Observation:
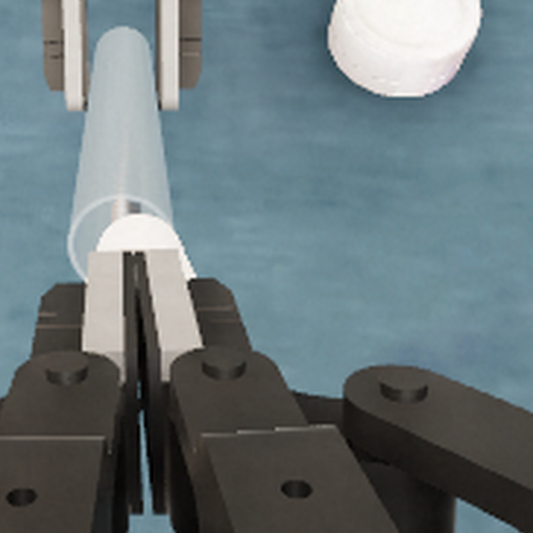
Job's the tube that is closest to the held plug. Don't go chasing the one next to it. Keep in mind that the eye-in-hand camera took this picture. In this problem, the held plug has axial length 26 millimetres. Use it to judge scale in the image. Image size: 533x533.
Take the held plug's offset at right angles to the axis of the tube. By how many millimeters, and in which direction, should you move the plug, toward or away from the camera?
3.1 mm away from the camera
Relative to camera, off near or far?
Near
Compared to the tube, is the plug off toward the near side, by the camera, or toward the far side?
Toward the near side, 3.1 mm.
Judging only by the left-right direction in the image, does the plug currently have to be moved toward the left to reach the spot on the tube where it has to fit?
Yes
